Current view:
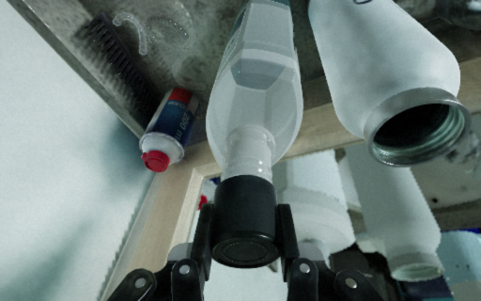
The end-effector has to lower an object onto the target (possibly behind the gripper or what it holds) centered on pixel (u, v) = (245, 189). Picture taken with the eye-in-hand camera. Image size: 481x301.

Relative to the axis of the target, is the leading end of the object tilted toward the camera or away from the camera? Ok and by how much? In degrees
away, 3°
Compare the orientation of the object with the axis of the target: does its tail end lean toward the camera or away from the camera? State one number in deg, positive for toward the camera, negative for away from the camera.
3
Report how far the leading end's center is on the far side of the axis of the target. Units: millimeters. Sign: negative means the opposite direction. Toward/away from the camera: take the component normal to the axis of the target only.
-1
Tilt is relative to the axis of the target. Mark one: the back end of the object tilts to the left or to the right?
right
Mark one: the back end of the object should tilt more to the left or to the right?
left
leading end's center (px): (245, 194)
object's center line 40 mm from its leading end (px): (245, 252)
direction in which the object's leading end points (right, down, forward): [0.02, -0.67, 0.74]
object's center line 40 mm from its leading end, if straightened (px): (239, 254)
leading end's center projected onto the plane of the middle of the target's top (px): (245, 188)
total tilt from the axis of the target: 5°
